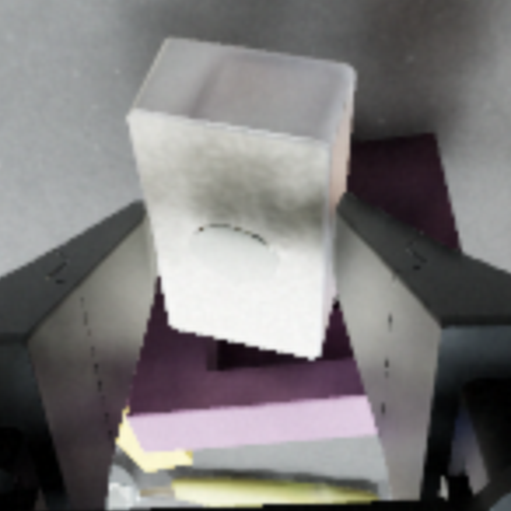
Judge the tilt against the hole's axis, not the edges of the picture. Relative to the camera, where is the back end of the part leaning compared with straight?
Toward the camera

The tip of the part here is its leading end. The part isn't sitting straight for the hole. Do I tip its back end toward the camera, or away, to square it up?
Away

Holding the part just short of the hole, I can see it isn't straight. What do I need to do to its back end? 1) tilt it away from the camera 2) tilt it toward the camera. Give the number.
1

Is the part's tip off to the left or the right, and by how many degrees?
The left, 6°

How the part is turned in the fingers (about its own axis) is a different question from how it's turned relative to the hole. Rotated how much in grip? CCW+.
-16°

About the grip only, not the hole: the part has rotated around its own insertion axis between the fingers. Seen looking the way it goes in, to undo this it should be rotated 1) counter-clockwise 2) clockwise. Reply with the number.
1

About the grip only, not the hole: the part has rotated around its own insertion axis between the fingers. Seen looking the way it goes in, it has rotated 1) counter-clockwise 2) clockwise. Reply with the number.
2

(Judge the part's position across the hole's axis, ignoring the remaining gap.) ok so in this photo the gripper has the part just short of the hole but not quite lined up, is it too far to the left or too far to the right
too far to the left

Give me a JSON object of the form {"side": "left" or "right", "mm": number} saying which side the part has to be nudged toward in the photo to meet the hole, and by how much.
{"side": "right", "mm": 7.2}

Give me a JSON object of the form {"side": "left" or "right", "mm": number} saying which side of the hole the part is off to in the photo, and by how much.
{"side": "left", "mm": 7.2}

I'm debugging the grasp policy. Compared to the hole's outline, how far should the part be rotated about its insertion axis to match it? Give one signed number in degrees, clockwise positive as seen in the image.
-16°

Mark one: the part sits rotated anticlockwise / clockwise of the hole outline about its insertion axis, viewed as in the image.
clockwise

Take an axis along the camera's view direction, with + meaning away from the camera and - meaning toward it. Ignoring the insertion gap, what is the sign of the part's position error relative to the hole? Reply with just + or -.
-

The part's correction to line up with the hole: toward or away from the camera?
Away
